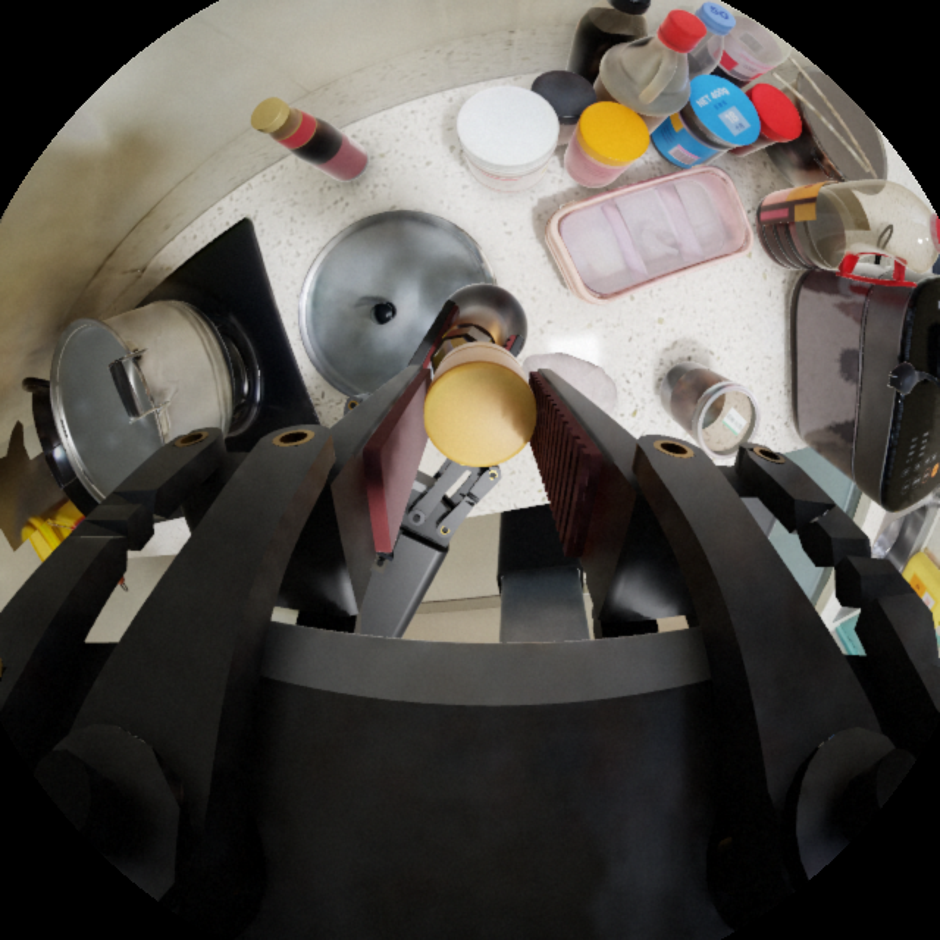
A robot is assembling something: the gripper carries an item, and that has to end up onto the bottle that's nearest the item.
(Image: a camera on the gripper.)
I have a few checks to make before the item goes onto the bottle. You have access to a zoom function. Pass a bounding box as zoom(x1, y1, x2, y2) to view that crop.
zoom(420, 270, 620, 470)
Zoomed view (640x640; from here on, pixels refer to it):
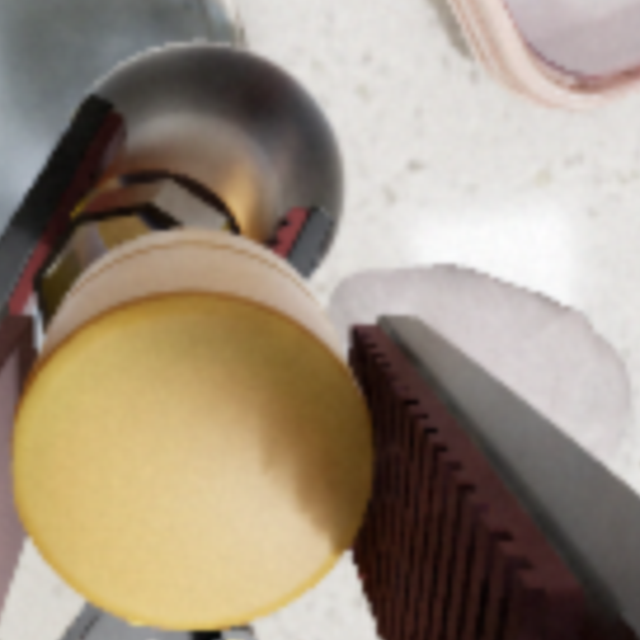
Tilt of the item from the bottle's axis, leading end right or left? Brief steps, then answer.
Leading end at [191, 366]
30 mm back along its center line: [191, 466]
If it were straight, that would be at [166, 451]
The difference has a component of 24.8 px right
At about 10.94 px/mm, that's 24.8 / 10.94 = 2.3 mm
Its back end leans asin(2.3 / 30) = 4° that way, so its leading end points left
Answer: left
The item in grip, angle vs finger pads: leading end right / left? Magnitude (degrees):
0 degrees
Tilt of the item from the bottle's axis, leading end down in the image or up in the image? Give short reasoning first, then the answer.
Leading end at [191, 366]
30 mm back along its center line: [191, 466]
If it were straight, that would be at [166, 451]
The difference has a component of 14.5 px down in the image
At about 10.3 px/mm, that's 14.5 / 10.3 = 1.4 mm
Its back end leans asin(1.4 / 30) = 3° that way, so its leading end points up in the image
Answer: up
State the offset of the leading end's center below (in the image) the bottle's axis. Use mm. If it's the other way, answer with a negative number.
1.5
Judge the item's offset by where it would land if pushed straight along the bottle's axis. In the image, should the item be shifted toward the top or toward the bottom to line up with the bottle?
Toward the top
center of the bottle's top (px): [130, 299]
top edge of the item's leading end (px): [192, 226]
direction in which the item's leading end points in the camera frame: [0.02, -0.51, 0.86]
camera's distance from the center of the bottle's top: 16.6 cm
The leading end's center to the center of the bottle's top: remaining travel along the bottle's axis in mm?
Unclear when looking along the axis: about 22 to 39 mm. A look from the side would help.
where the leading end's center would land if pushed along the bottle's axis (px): [206, 311]
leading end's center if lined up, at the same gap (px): [98, 352]
